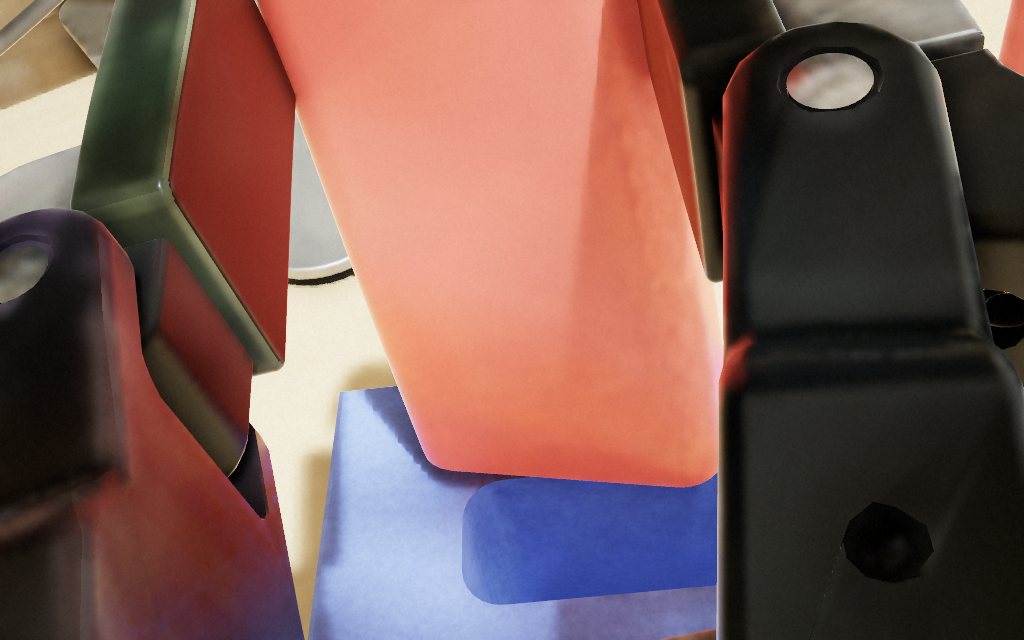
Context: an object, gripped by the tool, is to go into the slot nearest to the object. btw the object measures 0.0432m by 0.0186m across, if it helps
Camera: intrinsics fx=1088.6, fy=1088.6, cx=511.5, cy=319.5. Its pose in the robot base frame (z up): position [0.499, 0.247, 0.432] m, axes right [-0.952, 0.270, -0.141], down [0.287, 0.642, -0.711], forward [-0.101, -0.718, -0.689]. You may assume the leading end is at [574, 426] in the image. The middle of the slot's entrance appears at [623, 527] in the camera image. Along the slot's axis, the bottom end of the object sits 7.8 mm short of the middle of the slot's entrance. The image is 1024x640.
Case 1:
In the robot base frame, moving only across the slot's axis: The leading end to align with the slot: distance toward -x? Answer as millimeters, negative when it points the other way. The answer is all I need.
2.1
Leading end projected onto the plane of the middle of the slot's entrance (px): [579, 461]
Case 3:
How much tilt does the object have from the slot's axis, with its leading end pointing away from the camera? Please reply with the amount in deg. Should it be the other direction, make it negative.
1
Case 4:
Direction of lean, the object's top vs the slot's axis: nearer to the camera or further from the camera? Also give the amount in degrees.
Nearer, 1°
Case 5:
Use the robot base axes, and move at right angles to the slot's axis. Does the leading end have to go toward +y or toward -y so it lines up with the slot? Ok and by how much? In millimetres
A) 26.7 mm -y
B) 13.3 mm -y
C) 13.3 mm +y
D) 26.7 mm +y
C
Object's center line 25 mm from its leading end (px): [541, 304]
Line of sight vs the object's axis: 40°
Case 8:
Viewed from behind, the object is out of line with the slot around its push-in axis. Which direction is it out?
Clockwise
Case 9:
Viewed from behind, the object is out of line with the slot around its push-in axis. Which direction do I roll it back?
Counterclockwise
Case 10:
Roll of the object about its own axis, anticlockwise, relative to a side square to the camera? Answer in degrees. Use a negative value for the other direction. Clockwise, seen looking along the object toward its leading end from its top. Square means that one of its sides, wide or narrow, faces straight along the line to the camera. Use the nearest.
-23
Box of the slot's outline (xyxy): [461, 456, 797, 604]
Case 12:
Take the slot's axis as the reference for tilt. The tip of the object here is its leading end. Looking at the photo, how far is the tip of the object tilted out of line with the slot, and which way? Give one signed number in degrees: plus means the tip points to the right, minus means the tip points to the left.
4°
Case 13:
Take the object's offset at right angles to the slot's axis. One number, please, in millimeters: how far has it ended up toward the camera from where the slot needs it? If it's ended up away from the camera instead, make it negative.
-12.5 mm
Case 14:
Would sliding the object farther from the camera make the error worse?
Yes
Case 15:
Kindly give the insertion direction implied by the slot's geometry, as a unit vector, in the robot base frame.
[0.00, 0.00, -1.00]
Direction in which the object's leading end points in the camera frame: [0.21, 0.69, 0.70]
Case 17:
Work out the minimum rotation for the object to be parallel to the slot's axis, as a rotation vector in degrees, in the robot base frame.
[0, -4, 0]
